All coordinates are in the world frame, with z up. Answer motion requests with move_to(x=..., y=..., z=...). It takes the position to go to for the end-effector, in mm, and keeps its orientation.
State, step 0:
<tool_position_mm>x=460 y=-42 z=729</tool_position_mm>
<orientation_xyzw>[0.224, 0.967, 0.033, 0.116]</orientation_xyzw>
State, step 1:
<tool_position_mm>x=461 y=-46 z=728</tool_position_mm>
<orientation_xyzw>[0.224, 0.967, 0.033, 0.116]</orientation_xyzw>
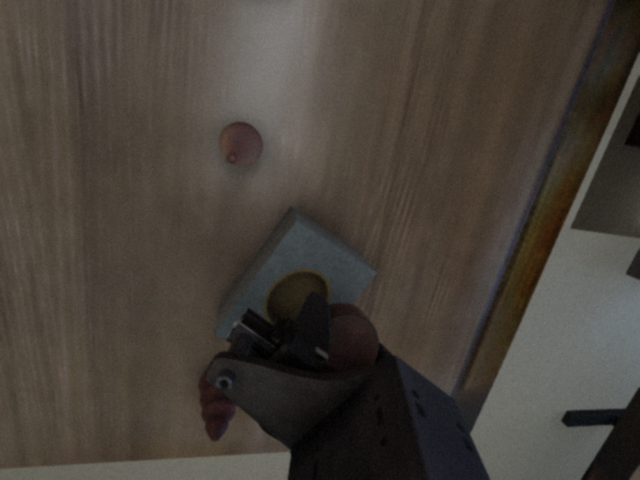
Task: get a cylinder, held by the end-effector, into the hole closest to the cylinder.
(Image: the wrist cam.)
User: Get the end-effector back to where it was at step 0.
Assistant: move_to(x=460, y=-42, z=729)

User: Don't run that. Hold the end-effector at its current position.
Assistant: move_to(x=461, y=-46, z=728)
